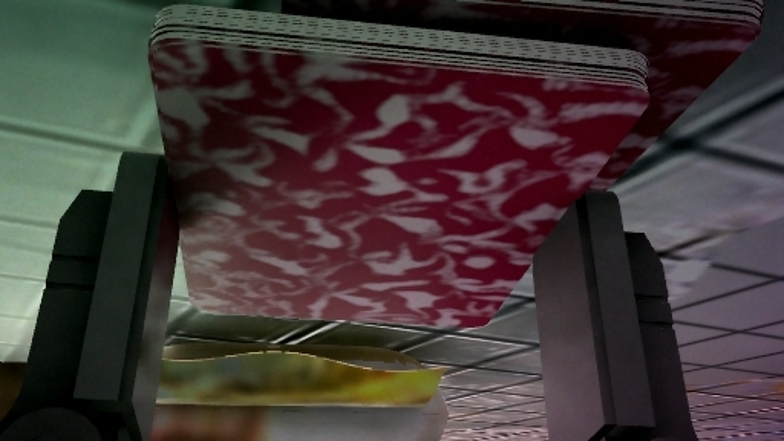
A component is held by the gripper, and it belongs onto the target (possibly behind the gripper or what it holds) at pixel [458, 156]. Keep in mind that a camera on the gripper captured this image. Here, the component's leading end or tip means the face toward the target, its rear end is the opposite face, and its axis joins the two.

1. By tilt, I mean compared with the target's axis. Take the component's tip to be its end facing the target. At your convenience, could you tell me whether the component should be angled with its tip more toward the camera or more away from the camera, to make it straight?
Toward

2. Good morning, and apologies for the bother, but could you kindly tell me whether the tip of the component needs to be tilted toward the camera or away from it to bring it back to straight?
Toward

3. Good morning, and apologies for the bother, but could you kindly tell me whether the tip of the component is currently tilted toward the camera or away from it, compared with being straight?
Away

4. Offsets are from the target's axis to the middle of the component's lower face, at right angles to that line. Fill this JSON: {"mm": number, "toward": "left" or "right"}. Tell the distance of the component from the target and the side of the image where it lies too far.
{"mm": 15, "toward": "left"}

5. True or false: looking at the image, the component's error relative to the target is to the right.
False

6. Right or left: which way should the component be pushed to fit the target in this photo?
It should be pushed to the right.

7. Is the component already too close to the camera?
Yes

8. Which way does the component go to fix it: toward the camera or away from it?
Away from the camera, 2 mm.
